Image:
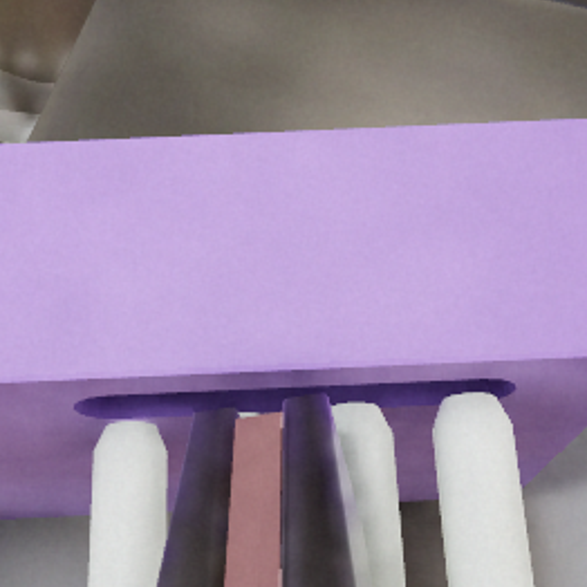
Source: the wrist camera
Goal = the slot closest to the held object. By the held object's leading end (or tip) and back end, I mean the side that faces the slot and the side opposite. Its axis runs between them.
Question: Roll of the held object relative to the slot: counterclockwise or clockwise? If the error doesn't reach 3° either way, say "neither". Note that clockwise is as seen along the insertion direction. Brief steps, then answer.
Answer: Across its leading end, its midline runs from [101, 429] to [502, 397]
Matched to the slot, that would run from [92, 420] to [498, 407]
So it's rolled about 11° counterclockwise
=> counterclockwise
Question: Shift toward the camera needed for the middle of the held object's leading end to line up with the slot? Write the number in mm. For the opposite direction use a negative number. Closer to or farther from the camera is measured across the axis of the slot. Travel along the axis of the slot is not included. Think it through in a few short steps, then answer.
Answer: Leading end at [295, 414], slot at [294, 399]
Gap along the axis ≈ 0.7 mm
Pushed straight in, it lands at [295, 408]
Its miss has a component of 8.5 px away from the camera
Scale that way ≈ 2.3 px/mm
Offset = 8.5 / 2.3 = 3.7 mm
=> +3.7
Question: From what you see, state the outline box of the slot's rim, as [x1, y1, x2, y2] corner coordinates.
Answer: [73, 379, 516, 418]
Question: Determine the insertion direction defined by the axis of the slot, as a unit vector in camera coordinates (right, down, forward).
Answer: [-0.04, -0.89, 0.45]
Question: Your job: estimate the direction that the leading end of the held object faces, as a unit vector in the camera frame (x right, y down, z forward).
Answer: [-0.03, -0.89, 0.45]
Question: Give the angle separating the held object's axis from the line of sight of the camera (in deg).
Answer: 76°
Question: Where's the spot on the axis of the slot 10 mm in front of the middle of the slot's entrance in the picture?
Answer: [300, 492]
